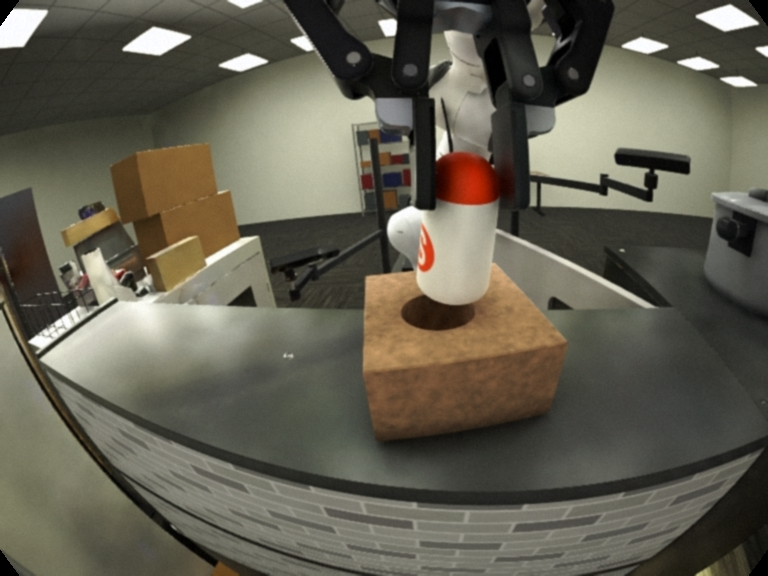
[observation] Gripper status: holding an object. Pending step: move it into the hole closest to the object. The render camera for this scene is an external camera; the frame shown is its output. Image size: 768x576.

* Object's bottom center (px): (452, 283)
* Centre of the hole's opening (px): (438, 309)
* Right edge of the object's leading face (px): (486, 285)
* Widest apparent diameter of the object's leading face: 69 px
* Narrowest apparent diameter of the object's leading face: 44 px
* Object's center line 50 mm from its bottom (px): (463, 180)
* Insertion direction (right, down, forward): [0.10, 0.90, 0.42]
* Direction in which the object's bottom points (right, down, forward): [0.03, 0.77, 0.64]
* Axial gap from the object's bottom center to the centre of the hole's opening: 9.4 mm
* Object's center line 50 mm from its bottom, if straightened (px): (448, 173)
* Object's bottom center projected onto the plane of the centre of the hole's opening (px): (452, 301)

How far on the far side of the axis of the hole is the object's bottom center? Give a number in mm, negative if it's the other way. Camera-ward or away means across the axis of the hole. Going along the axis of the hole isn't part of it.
8.2

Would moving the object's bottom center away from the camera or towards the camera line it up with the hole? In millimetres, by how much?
Towards, 8.2 mm

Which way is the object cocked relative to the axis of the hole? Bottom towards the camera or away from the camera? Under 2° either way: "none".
Away

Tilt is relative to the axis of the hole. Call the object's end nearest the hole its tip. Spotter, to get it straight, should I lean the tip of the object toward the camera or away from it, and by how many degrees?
Toward the camera, 14°
